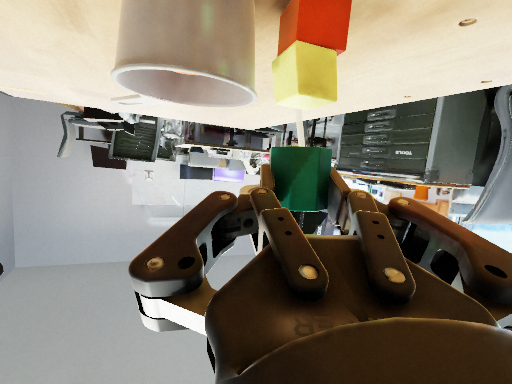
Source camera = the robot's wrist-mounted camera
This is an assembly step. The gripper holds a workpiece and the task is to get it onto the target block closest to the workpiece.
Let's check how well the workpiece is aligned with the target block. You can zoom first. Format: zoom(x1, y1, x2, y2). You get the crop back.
zoom(240, 80, 420, 260)
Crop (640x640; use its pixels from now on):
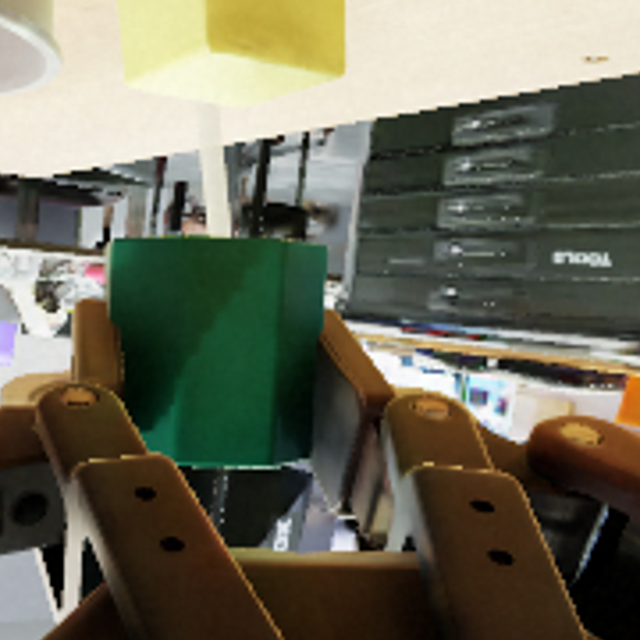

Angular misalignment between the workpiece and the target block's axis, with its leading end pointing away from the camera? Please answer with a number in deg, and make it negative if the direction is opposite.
1

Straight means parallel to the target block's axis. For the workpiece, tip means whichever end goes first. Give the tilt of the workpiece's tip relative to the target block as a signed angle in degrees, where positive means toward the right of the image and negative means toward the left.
-3°

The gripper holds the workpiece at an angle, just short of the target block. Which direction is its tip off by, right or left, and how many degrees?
Left, 3 degrees

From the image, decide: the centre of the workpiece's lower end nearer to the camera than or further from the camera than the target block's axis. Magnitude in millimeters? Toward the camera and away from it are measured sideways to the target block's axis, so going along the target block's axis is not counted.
Can't tell exactly from this view: probably between 12.0 mm nearer and 0.0 mm. I'd look again from closer, or from another side.
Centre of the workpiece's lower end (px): (212, 244)
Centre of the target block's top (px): (227, 85)
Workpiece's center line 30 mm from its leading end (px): (204, 409)
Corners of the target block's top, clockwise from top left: (122, 90), (207, 52), (348, 80), (243, 110)
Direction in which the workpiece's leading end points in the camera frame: [0.03, -0.99, -0.10]
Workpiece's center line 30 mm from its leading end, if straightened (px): (194, 408)
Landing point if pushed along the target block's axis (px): (230, 74)
